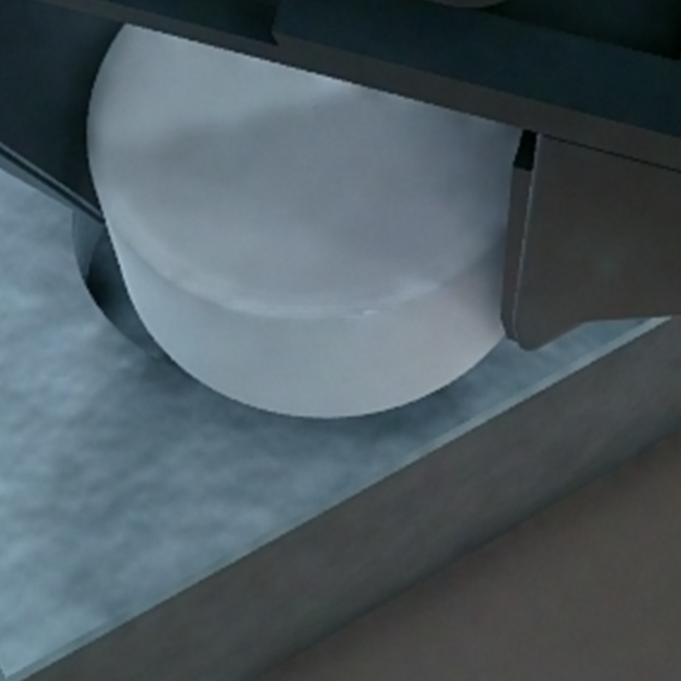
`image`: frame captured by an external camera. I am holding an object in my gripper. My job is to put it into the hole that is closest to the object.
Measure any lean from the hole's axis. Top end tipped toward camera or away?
toward

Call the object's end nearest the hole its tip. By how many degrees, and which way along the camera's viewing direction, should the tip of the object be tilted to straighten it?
8° toward the camera

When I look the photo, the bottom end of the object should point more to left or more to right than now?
left

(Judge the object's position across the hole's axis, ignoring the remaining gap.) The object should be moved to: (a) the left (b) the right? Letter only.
a

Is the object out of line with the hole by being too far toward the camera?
Yes
